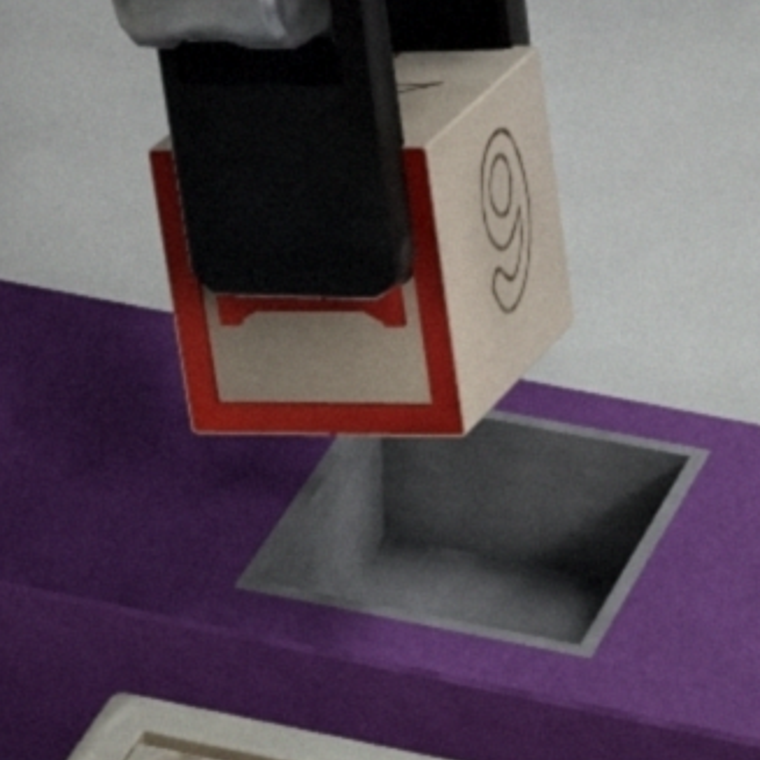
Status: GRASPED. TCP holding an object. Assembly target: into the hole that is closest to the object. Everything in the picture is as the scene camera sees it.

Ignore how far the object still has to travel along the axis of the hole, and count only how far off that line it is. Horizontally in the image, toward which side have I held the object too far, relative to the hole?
The left.

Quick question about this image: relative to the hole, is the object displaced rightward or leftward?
It's displaced leftward.

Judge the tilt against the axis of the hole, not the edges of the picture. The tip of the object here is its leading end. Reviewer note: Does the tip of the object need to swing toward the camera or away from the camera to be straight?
The tip needs to swing 12° away from the camera.

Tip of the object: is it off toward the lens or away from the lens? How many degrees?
Toward the lens, 12°

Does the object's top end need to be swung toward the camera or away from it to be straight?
The top end needs to be swung toward the camera.

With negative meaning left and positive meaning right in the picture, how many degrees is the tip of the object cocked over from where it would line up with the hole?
7°

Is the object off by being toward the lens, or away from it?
Toward the lens, 1.6 mm.

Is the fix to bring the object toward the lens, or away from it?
Away from the lens, 1.6 mm.

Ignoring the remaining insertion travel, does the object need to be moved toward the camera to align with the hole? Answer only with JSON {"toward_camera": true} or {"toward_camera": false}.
{"toward_camera": false}
